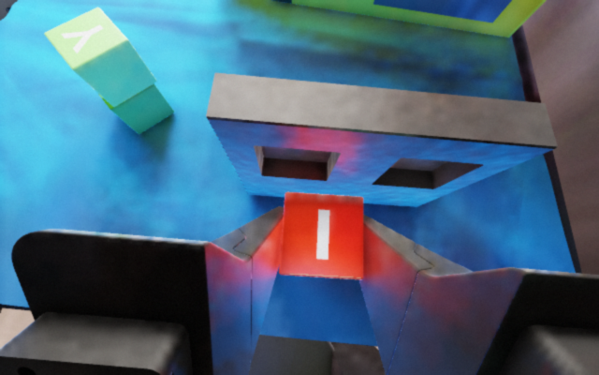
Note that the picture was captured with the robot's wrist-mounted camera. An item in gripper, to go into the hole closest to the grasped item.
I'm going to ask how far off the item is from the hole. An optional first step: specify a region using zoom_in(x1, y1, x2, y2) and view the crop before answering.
zoom_in(240, 110, 470, 340)
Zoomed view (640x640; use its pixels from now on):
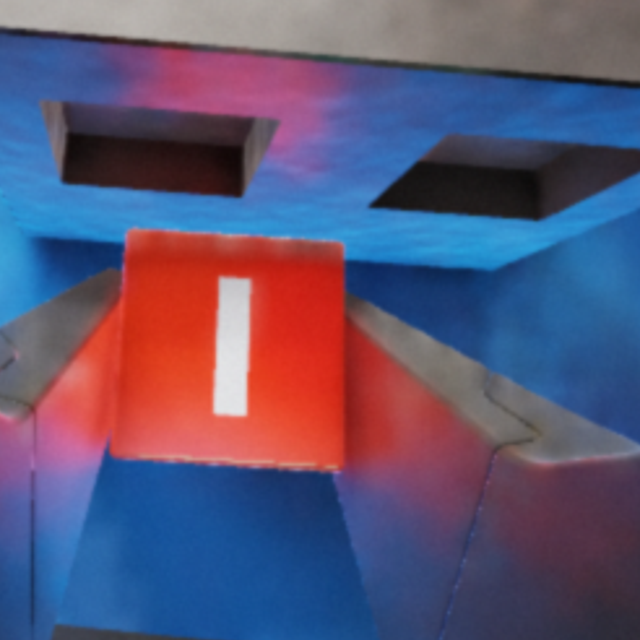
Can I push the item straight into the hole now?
Not yet. Tilt the item's back end 4° closer to the camera, pivoting on its leading end. Roll it 2° clockwise, as seen from its back end. Move the item 0.0119 m left. Then slide it straight in.
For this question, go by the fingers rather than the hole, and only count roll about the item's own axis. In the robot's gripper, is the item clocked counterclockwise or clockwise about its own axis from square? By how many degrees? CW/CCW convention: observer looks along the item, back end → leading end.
0°
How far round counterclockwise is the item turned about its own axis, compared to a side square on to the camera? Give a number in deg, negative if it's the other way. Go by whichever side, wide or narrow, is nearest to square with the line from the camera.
-5
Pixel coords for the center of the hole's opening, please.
[156, 156]
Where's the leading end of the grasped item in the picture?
[224, 252]
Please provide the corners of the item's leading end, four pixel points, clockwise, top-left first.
[126, 226], [346, 240], [299, 271], [133, 261]
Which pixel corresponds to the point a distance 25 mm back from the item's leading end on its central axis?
[218, 417]
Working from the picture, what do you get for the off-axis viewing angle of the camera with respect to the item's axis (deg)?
80°
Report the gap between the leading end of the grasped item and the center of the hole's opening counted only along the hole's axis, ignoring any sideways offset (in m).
0.0155 m
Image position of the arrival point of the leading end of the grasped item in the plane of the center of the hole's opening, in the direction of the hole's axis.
[228, 160]
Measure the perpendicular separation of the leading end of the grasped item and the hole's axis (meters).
0.0119 m
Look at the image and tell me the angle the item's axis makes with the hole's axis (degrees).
4°
